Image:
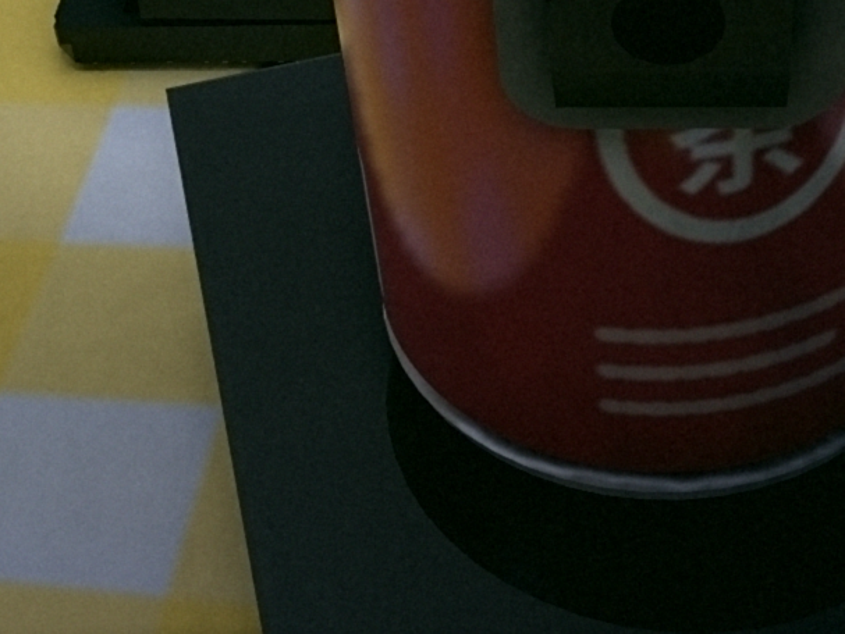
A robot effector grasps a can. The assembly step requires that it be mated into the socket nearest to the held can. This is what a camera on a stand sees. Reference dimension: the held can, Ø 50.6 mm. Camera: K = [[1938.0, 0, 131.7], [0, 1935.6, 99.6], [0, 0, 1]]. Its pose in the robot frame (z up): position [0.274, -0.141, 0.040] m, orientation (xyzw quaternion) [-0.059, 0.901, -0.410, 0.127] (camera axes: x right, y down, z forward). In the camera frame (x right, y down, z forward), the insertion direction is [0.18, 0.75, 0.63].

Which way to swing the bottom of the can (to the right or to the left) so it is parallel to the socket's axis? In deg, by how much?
Left, 1°
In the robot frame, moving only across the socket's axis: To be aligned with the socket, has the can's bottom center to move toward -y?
No
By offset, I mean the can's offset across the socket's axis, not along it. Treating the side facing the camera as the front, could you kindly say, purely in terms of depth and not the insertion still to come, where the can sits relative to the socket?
Behind it
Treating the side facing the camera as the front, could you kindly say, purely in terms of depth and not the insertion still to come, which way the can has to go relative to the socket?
Toward the front
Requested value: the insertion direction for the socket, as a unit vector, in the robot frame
[0.00, 0.00, -1.00]
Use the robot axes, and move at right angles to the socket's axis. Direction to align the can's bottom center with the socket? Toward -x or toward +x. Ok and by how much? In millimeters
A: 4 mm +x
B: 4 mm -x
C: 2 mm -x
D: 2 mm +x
C
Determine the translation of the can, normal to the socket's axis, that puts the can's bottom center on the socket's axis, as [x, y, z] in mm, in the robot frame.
[-1.8, 11.2, 0.0]
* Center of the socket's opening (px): x=670, y=389
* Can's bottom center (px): x=652, y=290
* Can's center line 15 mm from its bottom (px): x=648, y=175
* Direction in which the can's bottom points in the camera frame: [0.19, 0.75, 0.63]
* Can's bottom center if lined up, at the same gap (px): x=670, y=380
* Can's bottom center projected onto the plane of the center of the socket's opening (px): x=652, y=299
